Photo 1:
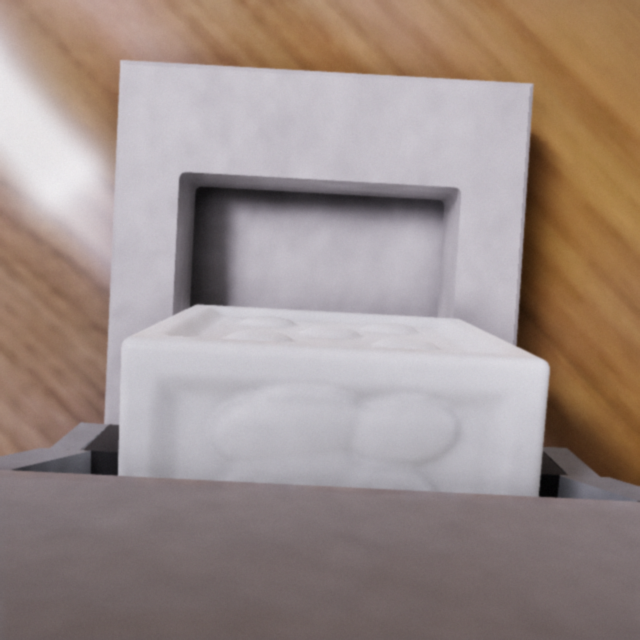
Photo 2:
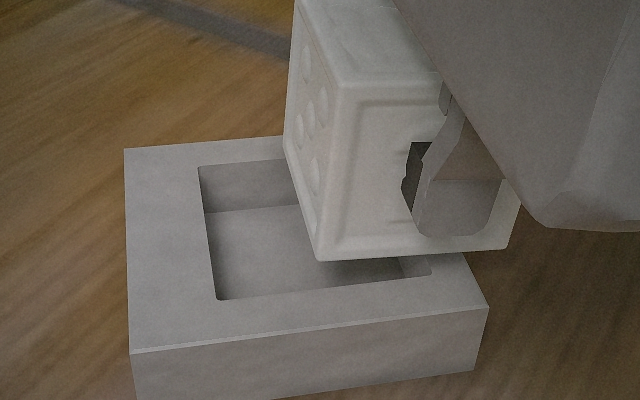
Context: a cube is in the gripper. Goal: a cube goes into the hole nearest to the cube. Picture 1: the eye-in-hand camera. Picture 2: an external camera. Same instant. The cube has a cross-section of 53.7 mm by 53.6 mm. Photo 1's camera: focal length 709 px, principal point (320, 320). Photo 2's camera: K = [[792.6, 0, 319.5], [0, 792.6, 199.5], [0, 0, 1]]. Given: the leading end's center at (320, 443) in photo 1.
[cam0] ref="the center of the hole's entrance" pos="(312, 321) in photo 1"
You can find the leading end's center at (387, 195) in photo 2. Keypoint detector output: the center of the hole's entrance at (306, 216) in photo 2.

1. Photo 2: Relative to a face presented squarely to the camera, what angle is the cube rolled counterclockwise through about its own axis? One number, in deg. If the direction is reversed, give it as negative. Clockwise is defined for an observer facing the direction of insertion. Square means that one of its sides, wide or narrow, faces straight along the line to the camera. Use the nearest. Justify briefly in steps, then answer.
Across its leading end, its midline runs from (297, 200) to (473, 191)
Square to the camera, that would run from (297, 178) to (479, 212)
So it's rolled about 22° counterclockwise
Answer: 22

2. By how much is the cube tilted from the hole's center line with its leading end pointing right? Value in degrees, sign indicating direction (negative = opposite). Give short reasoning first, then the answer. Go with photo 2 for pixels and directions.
Leading end at (387, 195)
30 mm back along its center line: (404, 107)
If it were straight, that would be at (397, 108)
The difference has a component of 6.4 px right
At about 3.74 px/mm, that's 6.4 / 3.74 = 1.7 mm
Its rear end leans asin(1.7 / 30) = 3° that way, so its leading end points left
Answer: -3

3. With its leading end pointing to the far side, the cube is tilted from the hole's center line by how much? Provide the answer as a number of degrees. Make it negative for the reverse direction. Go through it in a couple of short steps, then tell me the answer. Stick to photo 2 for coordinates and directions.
Leading end at (387, 195)
30 mm back along its center line: (404, 107)
If it were straight, that would be at (397, 108)
The difference has a component of 1.7 px to the far side
At about 2.01 px/mm, that's 1.7 / 2.01 = 0.8 mm
Its rear end leans asin(0.8 / 30) = 2° that way, so its leading end points to the near side
Answer: -2

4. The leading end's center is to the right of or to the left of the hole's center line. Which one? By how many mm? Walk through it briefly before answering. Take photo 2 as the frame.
Leading end at (387, 195), hole at (306, 216)
Gap along the axis ≈ 2.4 mm
Pushed straight in, it lands at (386, 201)
Its miss has a component of 78.5 px right
Scale that way ≈ 3.46 px/mm
Offset = 78.5 / 3.46 = 22.7 mm
Answer: right, 22.7 mm

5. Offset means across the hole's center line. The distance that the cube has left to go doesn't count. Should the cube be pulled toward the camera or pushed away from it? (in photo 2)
pulled
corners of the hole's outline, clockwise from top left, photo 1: (179, 171), (461, 187), (444, 467), (165, 452)
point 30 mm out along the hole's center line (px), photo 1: (311, 328)
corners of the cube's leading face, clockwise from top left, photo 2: (281, 146), (444, 140), (507, 250), (315, 264)
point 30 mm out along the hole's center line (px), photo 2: (310, 129)
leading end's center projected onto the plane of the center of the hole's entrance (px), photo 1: (320, 441)

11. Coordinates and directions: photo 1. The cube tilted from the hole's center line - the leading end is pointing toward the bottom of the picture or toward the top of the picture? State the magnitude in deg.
up, 4 deg

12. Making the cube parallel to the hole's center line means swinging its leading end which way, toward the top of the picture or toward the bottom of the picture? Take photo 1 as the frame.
down
